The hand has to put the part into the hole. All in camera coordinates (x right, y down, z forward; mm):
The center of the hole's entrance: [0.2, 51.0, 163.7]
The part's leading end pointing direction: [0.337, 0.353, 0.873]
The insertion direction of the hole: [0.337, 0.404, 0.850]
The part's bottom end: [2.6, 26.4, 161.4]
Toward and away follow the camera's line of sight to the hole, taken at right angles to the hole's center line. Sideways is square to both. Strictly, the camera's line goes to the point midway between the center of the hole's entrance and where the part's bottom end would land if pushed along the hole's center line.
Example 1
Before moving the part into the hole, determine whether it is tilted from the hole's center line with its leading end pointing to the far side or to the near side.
far side
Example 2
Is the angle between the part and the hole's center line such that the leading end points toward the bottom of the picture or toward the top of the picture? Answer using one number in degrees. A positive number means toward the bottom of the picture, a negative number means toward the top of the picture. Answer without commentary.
-3
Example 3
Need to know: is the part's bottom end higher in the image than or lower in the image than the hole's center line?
higher
